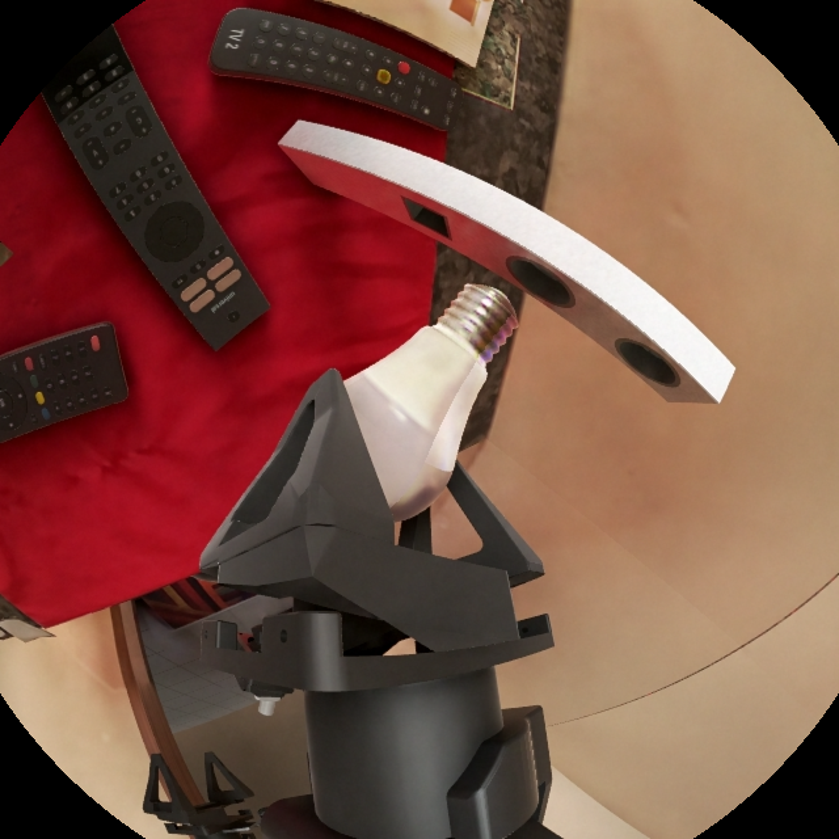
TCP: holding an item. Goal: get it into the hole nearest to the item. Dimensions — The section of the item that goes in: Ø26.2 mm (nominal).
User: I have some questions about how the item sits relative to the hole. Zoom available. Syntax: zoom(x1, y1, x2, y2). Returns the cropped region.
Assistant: zoom(270, 200, 690, 620)
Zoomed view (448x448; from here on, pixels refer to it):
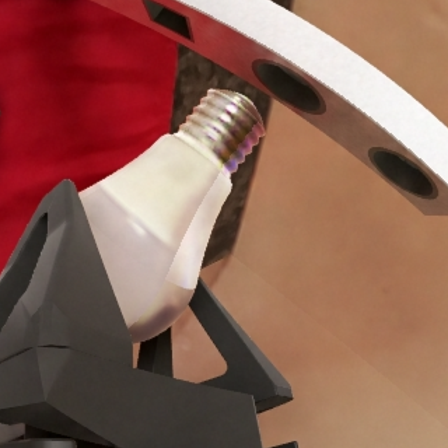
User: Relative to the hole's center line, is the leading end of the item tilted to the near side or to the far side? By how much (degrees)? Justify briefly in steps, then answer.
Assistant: If it were straight, the item would be seen about 74° from end-on
It's seen about 74° from end-on
Its rear end leans 74 - 74 = 0°
Answer: 0°
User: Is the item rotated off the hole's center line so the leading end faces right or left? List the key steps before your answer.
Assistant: Leading end at (245, 100)
50 mm back along its center line: (162, 206)
If it were straight, that would be at (169, 212)
The difference has a component of 9.0 px left
At about 2.74 px/mm, that's 9.0 / 2.74 = 3.3 mm
Its rear end leans asin(3.3 / 50) = 4° that way, so its leading end points right
Answer: Right
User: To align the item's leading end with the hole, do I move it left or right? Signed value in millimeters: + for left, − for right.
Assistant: -10.4
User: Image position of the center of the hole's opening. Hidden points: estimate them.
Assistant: (288, 87)
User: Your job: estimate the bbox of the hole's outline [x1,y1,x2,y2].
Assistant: [257, 63, 320, 110]
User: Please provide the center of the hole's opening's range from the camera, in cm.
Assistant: 14.6 cm
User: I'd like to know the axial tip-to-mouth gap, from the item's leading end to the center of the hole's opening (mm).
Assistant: 14.9 mm
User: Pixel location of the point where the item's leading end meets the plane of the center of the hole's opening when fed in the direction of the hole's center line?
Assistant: (266, 70)
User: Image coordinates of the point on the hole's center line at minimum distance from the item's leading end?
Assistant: (268, 118)
